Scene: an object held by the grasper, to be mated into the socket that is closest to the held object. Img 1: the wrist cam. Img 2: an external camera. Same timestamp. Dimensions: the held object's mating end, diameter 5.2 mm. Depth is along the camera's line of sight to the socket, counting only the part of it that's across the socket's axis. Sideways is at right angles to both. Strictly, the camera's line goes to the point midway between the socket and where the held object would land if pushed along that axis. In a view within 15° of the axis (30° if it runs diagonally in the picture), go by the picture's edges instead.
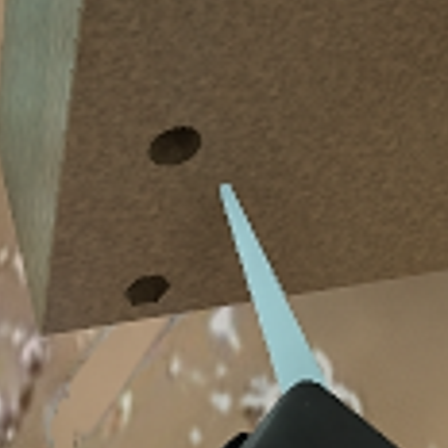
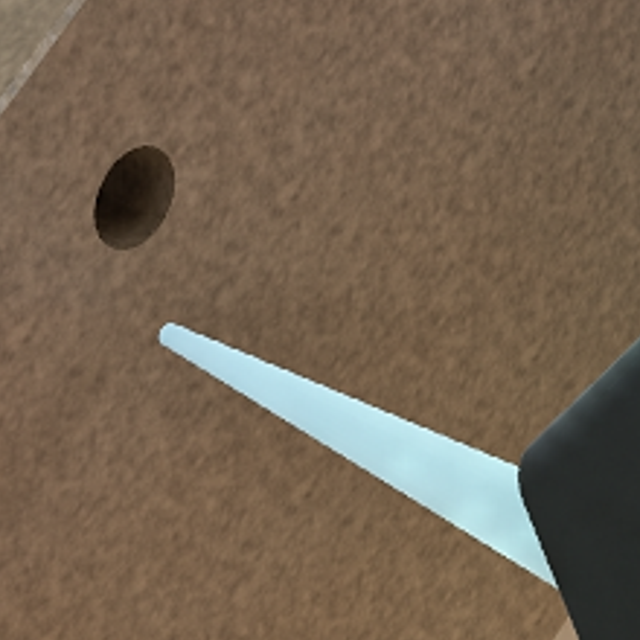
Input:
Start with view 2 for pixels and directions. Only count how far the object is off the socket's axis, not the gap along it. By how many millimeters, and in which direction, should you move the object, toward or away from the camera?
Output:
4.8 mm toward the camera

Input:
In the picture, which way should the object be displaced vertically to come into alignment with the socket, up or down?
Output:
Up

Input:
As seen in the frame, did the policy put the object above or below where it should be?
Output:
Below

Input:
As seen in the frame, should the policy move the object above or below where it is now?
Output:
Above
